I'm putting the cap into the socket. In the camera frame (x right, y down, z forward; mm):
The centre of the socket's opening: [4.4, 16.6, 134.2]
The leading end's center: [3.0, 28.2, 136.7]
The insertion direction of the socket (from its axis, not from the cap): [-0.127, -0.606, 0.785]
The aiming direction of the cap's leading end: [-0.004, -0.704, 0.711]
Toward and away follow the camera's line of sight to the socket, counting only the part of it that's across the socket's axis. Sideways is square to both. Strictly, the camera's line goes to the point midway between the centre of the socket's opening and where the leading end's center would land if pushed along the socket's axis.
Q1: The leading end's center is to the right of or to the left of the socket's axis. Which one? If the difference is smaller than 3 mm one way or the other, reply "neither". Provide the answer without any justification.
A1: Left
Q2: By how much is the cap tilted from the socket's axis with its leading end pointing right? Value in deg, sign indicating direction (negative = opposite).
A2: +8
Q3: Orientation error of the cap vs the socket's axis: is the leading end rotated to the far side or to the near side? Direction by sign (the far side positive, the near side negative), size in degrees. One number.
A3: -6
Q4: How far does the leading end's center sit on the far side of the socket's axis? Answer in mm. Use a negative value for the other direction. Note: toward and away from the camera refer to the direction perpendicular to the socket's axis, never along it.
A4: +10.3
